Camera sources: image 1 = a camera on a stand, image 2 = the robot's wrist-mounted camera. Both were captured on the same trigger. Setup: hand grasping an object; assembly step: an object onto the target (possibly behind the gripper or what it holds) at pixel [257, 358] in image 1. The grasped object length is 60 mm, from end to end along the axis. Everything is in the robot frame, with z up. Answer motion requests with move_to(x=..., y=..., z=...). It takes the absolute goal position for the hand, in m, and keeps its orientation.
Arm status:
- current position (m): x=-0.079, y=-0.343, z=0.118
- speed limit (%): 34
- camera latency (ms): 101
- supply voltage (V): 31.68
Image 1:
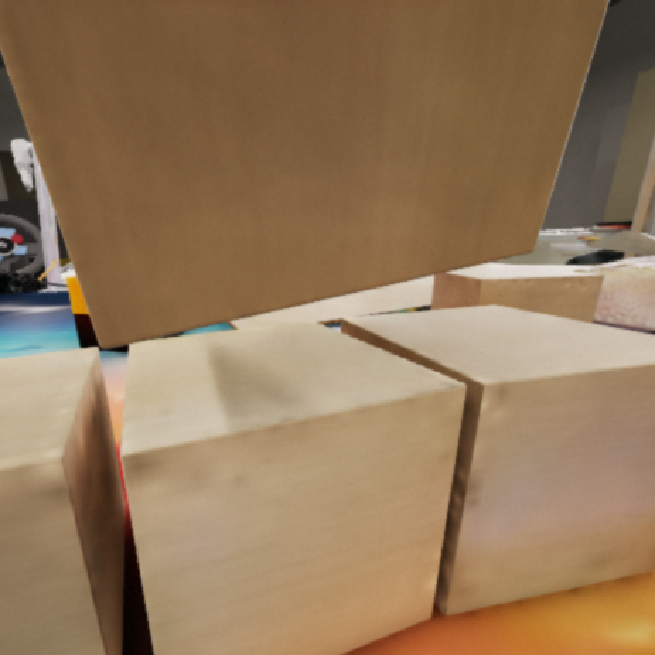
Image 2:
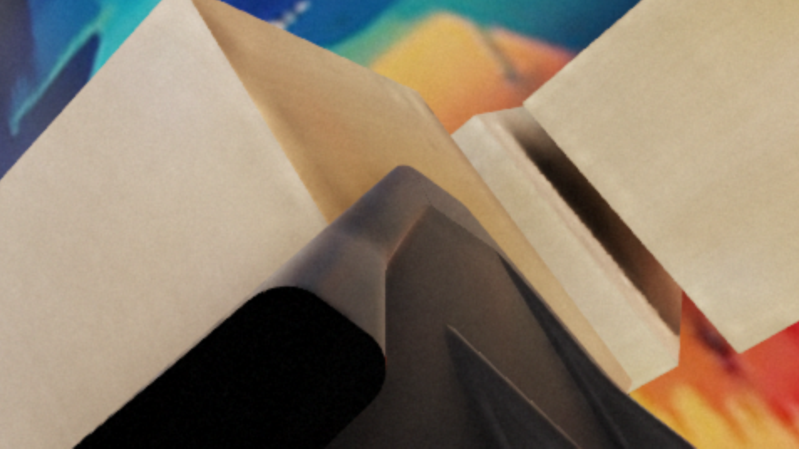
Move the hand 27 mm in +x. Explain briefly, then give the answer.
Now at x=-0.079, y=-0.343, z=0.118
Move by x=0.027, y=0.000, z=0.000
x: -0.079 + 0.027 = -0.052
y: -0.343 + 0.000 = -0.343
z: 0.118 + 0.000 = 0.118
Answer: move_to(x=-0.052, y=-0.343, z=0.118)
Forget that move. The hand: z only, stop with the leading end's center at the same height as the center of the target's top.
move_to(x=-0.079, y=-0.343, z=0.094)
